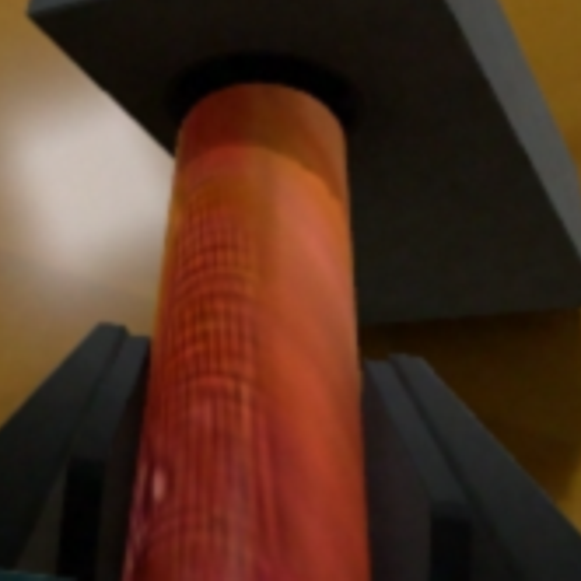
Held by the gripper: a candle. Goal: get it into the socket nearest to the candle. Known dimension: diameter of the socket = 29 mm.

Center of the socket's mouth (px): [263, 107]
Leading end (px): [261, 141]
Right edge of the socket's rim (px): [357, 113]
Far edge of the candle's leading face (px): [259, 195]
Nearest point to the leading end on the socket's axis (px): [262, 127]
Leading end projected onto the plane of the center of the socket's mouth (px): [261, 122]
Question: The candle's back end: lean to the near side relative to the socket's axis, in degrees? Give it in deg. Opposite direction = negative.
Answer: 13
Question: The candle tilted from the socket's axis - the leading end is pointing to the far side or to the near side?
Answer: Far side
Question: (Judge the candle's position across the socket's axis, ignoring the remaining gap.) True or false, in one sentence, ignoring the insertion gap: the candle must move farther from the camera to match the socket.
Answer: False, it must not move farther from the camera.
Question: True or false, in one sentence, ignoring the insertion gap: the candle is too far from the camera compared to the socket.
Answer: True, it is too far from the camera.
